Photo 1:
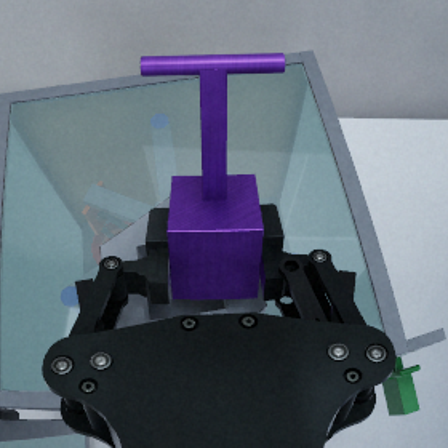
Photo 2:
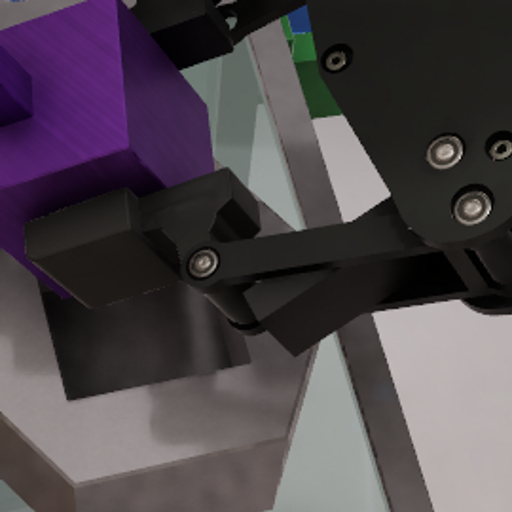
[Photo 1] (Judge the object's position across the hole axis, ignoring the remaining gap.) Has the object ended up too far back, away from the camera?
No
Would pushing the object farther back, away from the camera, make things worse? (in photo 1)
No
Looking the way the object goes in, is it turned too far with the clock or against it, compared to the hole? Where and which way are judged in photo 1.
With it
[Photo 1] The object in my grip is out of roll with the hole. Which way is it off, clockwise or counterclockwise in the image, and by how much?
Clockwise, by 9°.
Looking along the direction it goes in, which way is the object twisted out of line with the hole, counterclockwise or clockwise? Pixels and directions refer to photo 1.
It's twisted 9° clockwise out of line.
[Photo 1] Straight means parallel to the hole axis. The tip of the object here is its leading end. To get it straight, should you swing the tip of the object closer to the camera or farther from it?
farther
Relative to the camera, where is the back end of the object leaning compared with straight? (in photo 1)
Away from the camera
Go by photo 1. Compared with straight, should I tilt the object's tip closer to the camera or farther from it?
Farther from the camera.
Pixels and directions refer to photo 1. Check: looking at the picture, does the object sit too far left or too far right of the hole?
Too far right
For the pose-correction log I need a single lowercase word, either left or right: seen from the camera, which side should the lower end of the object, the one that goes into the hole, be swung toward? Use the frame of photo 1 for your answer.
right
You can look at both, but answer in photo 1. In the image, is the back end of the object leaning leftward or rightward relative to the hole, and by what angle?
Rightward, 5°
